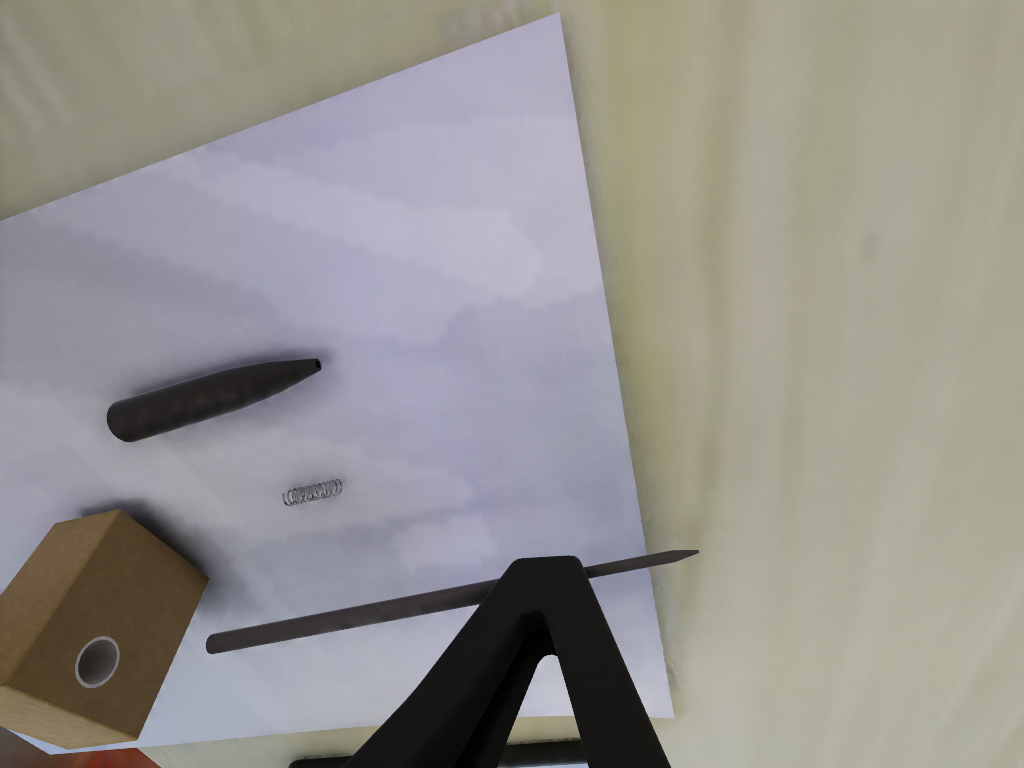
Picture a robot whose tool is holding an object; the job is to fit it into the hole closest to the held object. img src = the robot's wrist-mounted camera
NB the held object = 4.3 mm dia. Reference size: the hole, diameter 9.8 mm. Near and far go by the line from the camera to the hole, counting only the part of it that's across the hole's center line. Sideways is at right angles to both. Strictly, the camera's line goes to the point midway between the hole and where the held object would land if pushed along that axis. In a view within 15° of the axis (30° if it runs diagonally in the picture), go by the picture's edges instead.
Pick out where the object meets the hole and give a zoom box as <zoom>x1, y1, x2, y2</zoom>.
<zoom>0, 408, 360, 768</zoom>
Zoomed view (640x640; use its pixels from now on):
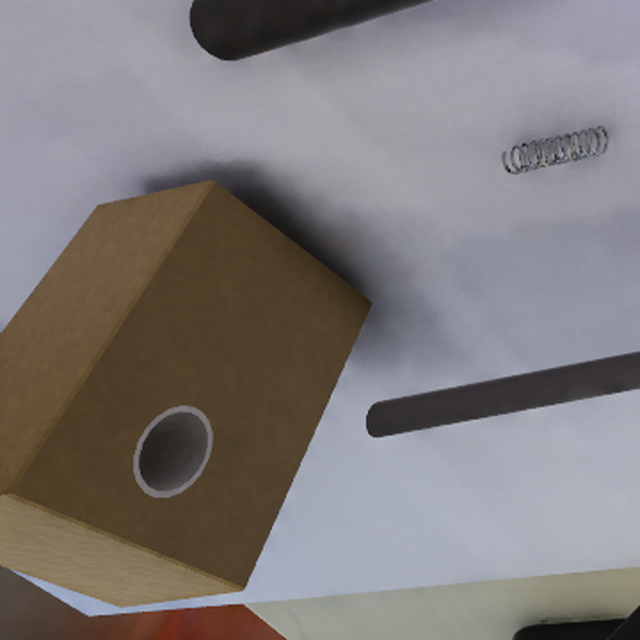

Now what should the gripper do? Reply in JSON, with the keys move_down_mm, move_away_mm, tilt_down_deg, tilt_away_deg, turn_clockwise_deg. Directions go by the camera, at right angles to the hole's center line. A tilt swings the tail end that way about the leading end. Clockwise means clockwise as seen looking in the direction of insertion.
{"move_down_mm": -0.3, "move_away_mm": 1.6, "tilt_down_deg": 1, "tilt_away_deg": 0, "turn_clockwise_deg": 0}

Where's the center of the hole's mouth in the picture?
(174, 450)

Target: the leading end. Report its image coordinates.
(378, 419)

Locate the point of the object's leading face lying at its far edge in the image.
(390, 417)

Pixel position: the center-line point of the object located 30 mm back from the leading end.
(586, 379)

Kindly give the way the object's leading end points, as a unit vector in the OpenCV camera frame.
[-0.96, 0.24, 0.14]

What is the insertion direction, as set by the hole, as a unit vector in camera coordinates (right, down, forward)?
[-0.96, 0.22, 0.16]

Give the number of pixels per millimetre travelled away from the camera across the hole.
7.0

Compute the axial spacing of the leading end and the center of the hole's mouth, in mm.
33.8 mm

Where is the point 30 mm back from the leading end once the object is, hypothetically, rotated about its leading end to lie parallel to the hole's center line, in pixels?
(585, 385)

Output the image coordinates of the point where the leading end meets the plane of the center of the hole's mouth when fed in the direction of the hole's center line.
(163, 454)

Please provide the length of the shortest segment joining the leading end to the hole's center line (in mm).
1.6 mm
